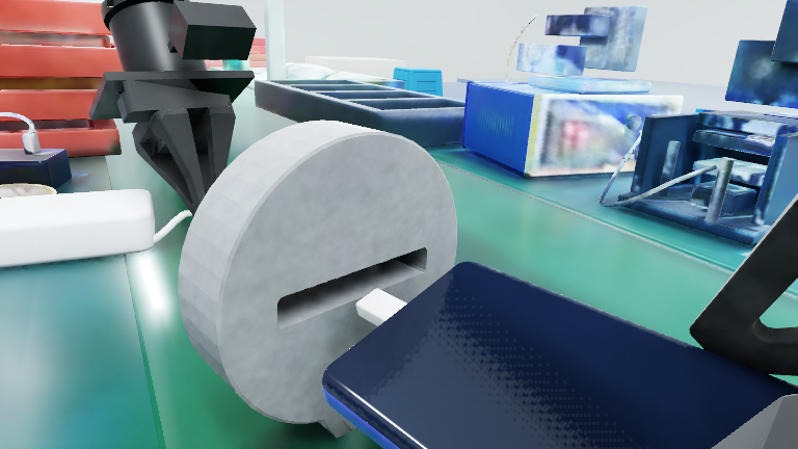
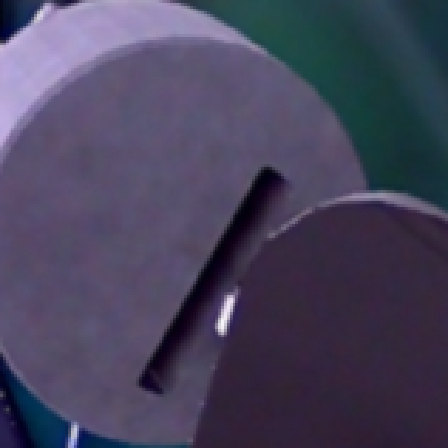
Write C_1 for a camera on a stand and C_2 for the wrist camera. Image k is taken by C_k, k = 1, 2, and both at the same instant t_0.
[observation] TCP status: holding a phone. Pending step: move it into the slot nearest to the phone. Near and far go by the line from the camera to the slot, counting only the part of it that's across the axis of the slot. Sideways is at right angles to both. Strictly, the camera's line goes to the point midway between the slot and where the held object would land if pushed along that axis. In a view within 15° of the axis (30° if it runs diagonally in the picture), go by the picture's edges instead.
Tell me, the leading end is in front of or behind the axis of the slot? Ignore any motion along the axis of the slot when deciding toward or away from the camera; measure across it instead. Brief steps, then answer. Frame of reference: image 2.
Image 2: leading end at [229, 312], slot at [211, 292]
Image 1: leading end at [367, 301], slot at [361, 283]
Let g be the gap along the axis, d the offset away from image 2's camera, and s the offset to the right in image 2
s ≈ 0.2 mm
In image 2 it looks 6.8 mm out along the axis: 0.6 g + 0.8 d = 6.8
In image 1 it looks 4.6 mm across the axis (down is positive): 0.95 d - 0.31 s = 4.6
Solving: g = 4.8 mm, d = 4.9 mm
Final answer: behind
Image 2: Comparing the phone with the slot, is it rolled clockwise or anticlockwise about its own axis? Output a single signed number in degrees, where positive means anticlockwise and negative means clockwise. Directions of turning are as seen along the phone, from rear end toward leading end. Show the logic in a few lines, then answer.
Across its leading end, its midline runs from [224, 329] to [235, 293]
Matched to the slot, that would run from [219, 328] to [239, 295]
So it's rolled about 15° anticlockwise
Final answer: +15
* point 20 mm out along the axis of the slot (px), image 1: [400, 304]
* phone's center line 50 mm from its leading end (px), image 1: [480, 362]
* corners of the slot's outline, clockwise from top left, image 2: [265, 161], [296, 188], [168, 397], [134, 386]
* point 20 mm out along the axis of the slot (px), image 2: [245, 331]
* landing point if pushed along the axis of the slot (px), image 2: [222, 303]
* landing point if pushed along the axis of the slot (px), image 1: [358, 296]
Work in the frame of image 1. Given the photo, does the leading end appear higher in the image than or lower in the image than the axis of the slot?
lower
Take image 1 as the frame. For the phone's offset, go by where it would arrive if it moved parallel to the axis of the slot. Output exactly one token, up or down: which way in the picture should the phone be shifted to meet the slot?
up
